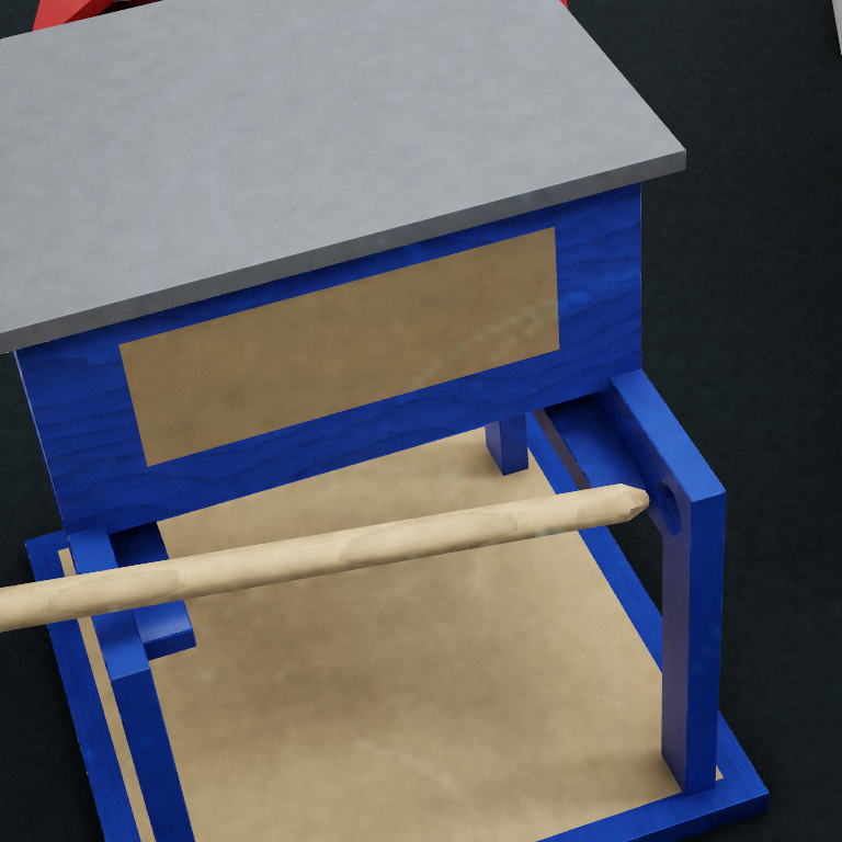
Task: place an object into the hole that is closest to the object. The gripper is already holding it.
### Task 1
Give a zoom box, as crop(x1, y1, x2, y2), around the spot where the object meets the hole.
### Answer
crop(520, 410, 730, 620)
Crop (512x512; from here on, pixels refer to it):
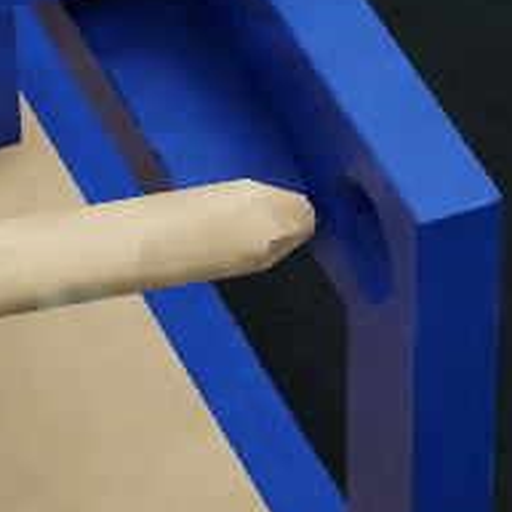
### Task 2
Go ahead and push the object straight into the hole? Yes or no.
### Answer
No. Tilt the object's back end 7° toward the bottom of the picture and 11° to the far side, pivoting on its leading end. Move the object 3 mm toward the bottom of the picture and 3 mm to the near side. Then push it straight in.
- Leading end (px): [308, 216]
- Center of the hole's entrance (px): [364, 237]
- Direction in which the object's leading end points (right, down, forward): [0.93, -0.14, 0.35]
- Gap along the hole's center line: 3 mm
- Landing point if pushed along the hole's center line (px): [341, 205]
